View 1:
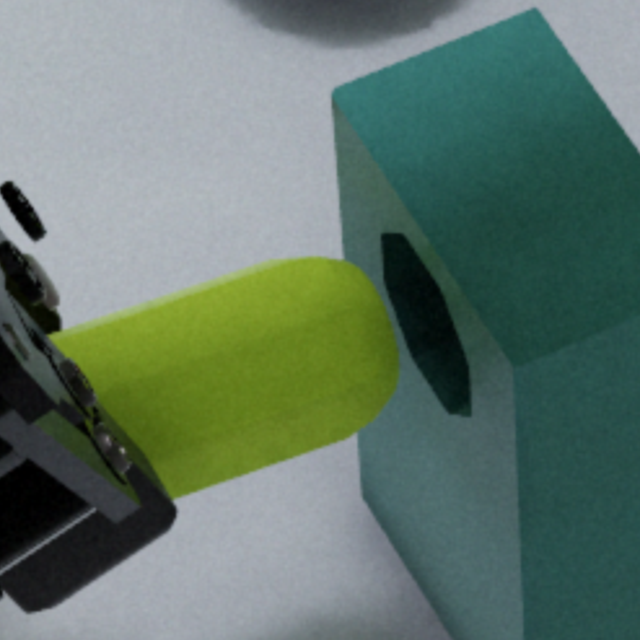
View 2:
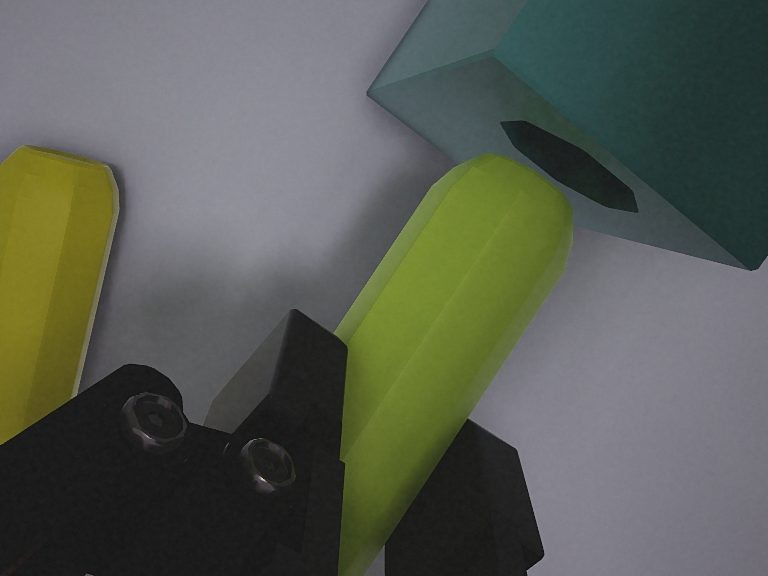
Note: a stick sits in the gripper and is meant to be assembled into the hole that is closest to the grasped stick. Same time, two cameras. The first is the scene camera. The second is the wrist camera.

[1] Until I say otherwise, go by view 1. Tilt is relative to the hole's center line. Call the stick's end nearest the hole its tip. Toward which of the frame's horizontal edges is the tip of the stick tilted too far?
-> Toward the bottom edge

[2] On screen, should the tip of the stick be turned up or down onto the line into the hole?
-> up

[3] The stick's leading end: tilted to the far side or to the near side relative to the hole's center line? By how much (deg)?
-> 3° to the far side

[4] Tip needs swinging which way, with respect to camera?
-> Toward the camera.

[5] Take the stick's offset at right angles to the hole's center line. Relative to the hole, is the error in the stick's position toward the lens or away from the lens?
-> Away from the lens

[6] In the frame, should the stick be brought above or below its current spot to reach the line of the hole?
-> Below
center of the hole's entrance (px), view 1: (426, 324)
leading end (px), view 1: (371, 327)
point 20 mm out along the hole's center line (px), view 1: (245, 399)
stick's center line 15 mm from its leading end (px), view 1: (235, 374)
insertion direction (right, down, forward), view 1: [0.90, -0.38, 0.24]
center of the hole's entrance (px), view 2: (568, 167)
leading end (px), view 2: (526, 183)
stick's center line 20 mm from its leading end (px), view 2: (440, 313)
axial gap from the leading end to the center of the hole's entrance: 4.6 mm
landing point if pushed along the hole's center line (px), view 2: (547, 153)
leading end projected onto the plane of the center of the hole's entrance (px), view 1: (413, 310)
